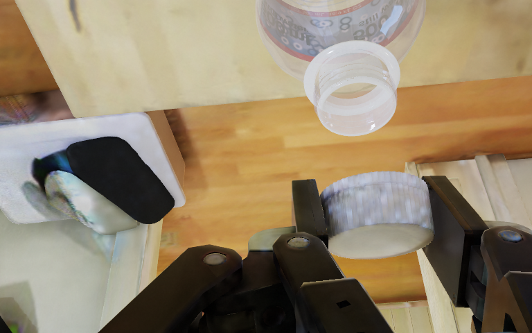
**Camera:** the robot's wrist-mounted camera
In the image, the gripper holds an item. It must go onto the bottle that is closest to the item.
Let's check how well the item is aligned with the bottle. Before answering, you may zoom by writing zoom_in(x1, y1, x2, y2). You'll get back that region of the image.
zoom_in(210, 0, 500, 290)
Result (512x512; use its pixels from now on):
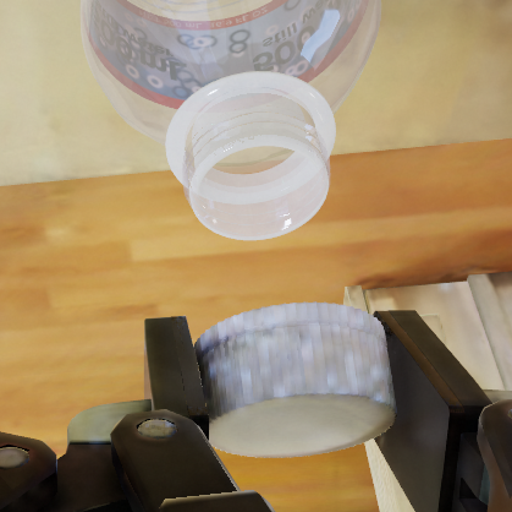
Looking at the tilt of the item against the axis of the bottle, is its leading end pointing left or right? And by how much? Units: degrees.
2° right
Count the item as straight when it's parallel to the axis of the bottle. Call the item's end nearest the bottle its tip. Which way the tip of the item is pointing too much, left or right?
It points too much to the right.
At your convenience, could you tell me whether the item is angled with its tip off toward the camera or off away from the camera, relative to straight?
Toward
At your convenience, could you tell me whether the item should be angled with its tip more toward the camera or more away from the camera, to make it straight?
Away
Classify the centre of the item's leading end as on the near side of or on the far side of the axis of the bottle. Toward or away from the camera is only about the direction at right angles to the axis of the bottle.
Far side
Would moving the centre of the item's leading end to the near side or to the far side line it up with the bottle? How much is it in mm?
2 mm to the near side
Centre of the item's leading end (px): x=286, y=342
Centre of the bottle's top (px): x=259, y=193
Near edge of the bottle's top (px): x=250, y=141
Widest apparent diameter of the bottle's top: 140 px
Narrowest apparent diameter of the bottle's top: 98 px
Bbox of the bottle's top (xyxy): [189, 140, 329, 240]
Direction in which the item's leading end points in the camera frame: [-0.04, -0.89, 0.46]
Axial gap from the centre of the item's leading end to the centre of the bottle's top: 33 mm
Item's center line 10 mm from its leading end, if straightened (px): x=295, y=394
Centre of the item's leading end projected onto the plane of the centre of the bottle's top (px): x=262, y=198
